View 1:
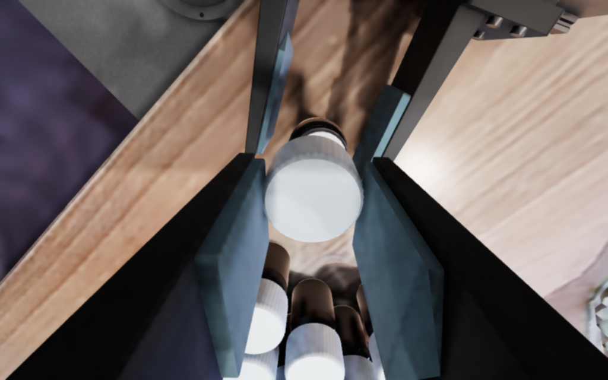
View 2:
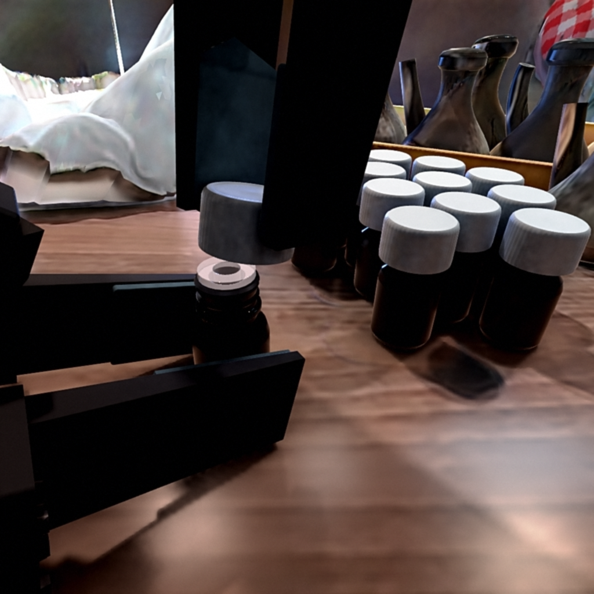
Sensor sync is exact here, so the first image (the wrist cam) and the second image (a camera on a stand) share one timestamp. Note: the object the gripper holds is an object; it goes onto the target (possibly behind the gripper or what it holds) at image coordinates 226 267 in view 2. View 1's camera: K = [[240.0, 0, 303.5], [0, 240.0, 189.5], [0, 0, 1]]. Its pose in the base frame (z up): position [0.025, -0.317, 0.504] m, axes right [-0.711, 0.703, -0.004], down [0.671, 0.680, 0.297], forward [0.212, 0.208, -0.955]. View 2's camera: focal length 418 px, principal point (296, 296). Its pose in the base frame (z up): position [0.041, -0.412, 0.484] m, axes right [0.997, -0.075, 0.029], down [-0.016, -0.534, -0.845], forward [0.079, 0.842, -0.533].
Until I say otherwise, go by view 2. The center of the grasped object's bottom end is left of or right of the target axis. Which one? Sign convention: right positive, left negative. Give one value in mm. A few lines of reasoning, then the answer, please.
Leading end at (246, 247), target at (226, 267)
Gap along the axis ≈ 5.7 mm
Pushed straight on, it lands at (247, 265)
Its miss has a component of 20.8 px right
Scale that way ≈ 3.45 px/mm
Offset = 20.8 / 3.45 = 6.0 mm
Final answer: +6.0

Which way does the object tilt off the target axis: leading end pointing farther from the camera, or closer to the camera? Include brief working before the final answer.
Leading end at (246, 247)
10 mm back along its center line: (250, 213)
If it were straight, that would be at (245, 214)
The difference has a component of 1.5 px farther from the camera
At about 1.34 px/mm, that's 1.5 / 1.34 = 1.1 mm
Its back end leans asin(1.1 / 10) = 6° that way, so its leading end points closer to the camera
Final answer: Closer

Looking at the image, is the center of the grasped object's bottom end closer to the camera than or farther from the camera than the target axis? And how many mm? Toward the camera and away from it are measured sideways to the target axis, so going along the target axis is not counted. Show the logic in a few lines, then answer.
Leading end at (246, 247), target at (226, 267)
Gap along the axis ≈ 5.7 mm
Pushed straight on, it lands at (247, 265)
Its miss has a component of 1.8 px farther from the camera
Scale that way ≈ 1.61 px/mm
Offset = 1.8 / 1.61 = 1.1 mm
Final answer: 1.1 mm farther

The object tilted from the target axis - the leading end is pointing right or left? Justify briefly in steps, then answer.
Leading end at (246, 247)
10 mm back along its center line: (250, 213)
If it were straight, that would be at (245, 214)
The difference has a component of 5.1 px right
At about 3.64 px/mm, that's 5.1 / 3.64 = 1.4 mm
Its back end leans asin(1.4 / 10) = 8° that way, so its leading end points left
Final answer: Left
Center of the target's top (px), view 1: (320, 158)
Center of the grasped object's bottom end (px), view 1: (311, 177)
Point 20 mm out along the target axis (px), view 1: (325, 171)
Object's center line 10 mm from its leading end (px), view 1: (312, 193)
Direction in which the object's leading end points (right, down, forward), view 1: [0.01, -0.47, 0.88]
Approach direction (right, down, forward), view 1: [0.00, -0.30, 0.95]
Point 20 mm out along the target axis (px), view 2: (221, 201)
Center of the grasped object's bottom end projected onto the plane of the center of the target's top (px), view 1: (311, 173)

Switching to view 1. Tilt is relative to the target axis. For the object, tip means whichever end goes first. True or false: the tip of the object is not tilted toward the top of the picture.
False

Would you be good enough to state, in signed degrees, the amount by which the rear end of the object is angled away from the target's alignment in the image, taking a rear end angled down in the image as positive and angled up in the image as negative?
+10°

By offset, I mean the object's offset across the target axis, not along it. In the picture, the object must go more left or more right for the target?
More right

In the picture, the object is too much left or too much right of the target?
Too much left
